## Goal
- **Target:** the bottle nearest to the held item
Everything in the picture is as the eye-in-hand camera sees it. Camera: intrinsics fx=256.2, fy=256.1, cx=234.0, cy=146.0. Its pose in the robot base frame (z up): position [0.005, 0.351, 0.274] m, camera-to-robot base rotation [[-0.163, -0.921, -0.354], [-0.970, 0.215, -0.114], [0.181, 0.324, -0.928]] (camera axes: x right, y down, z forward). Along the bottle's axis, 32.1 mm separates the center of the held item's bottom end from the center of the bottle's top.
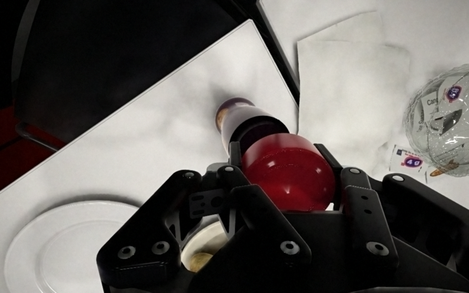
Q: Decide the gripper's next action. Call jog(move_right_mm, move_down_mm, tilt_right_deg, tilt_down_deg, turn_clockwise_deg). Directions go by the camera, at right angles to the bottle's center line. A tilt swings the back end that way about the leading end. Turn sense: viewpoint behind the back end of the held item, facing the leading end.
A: jog(0.3, -0.2, 10, -4, 0)

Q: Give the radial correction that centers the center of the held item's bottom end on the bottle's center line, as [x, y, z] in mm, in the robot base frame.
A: [0.1, -0.3, 0.0]

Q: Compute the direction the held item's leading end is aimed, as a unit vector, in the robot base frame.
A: [0.04, -0.18, -0.98]

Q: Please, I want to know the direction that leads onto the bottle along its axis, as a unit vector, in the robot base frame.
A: [0.00, 0.00, -1.00]

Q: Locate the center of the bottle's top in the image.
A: (265, 152)

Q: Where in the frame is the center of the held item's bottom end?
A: (280, 171)

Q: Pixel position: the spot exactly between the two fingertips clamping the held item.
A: (274, 154)

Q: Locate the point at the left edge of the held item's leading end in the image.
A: (238, 171)

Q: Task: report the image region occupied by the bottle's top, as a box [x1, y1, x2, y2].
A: [236, 124, 293, 179]

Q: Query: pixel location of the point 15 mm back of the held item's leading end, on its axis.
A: (285, 185)

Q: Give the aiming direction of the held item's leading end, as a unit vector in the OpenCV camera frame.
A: [-0.01, -0.40, 0.92]

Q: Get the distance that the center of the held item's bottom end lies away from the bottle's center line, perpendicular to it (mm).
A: 0.4
